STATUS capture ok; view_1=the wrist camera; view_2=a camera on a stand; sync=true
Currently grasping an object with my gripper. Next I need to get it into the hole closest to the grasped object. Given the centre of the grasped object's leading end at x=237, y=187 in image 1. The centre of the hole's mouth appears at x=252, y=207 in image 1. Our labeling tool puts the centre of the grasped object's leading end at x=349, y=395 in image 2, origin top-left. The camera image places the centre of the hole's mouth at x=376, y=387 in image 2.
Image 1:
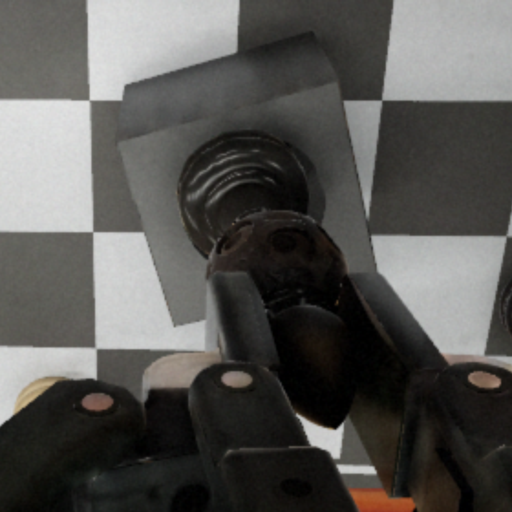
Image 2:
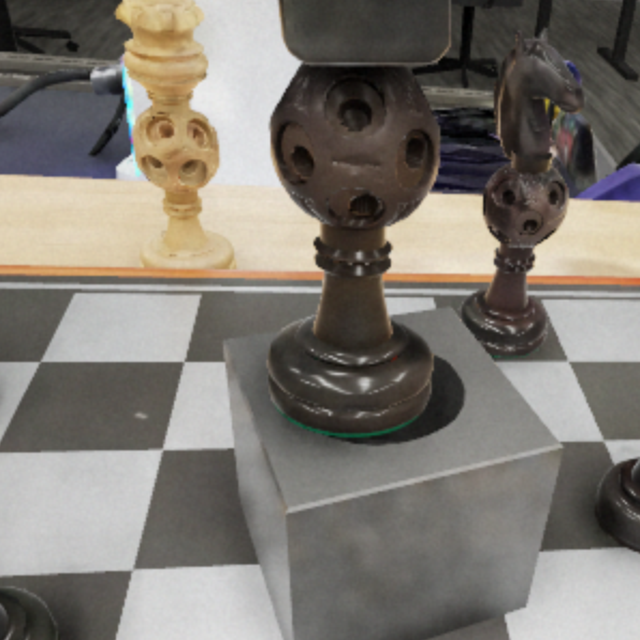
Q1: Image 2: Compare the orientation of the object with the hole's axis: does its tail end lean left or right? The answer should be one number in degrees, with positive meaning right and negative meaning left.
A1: 1
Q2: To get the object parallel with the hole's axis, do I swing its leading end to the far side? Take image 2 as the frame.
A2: Yes
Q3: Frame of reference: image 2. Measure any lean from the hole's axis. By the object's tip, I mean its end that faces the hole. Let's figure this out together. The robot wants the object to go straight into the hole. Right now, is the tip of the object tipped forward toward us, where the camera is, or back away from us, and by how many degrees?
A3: Forward toward us, 6 degrees.
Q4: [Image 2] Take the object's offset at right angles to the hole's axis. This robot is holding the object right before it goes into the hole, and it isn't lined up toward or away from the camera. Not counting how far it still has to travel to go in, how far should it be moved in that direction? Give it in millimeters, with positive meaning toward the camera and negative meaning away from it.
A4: -4.1 mm
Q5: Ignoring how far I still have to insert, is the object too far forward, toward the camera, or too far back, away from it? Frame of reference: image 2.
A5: It's too far forward.
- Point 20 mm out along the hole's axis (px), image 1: x=259, y=243
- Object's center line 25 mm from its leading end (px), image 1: x=255, y=235
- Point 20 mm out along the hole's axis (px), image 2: x=379, y=295
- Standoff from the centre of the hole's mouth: 0.9 mm
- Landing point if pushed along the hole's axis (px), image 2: x=349, y=399
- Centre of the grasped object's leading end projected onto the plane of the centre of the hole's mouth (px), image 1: x=237, y=186
